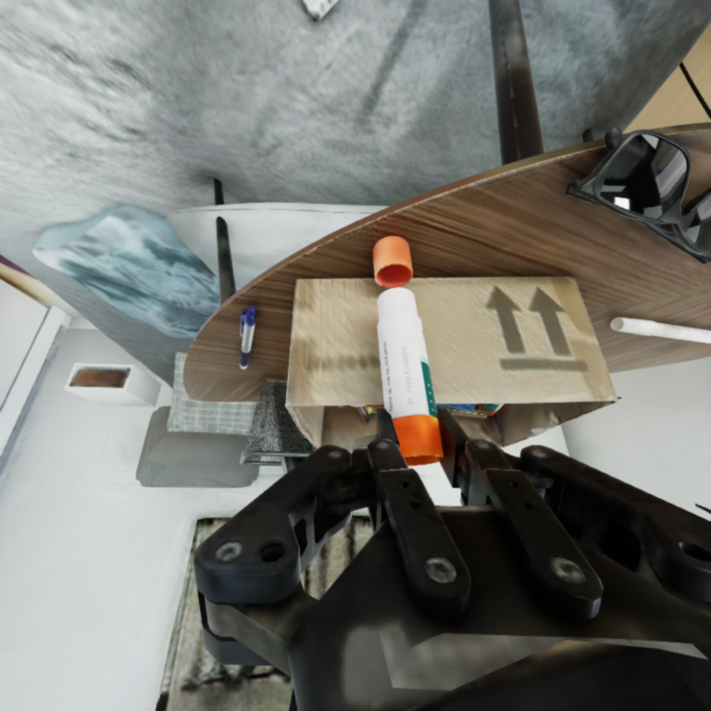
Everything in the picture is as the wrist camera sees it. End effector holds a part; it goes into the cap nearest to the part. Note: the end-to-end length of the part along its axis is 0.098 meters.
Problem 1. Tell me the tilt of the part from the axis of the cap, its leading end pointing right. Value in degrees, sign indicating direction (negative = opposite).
-1

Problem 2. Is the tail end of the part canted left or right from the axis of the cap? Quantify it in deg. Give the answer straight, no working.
1° right

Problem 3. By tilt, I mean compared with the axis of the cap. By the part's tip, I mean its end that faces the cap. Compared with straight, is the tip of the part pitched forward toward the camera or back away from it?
The tip is pitched back away from the camera.

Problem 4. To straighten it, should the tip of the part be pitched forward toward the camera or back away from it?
The tip should be pitched forward toward the camera.

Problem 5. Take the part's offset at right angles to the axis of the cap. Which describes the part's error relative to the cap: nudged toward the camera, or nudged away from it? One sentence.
It's nudged toward the camera.

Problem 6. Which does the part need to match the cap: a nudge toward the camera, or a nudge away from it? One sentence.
It needs a nudge away from the camera.
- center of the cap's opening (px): (393, 276)
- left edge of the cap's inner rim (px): (376, 278)
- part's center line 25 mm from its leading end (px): (400, 333)
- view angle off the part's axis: 51°
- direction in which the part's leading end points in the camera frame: [-0.04, -0.87, 0.49]
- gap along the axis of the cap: 25 mm
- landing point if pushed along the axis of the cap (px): (392, 269)
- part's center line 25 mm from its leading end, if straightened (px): (399, 334)
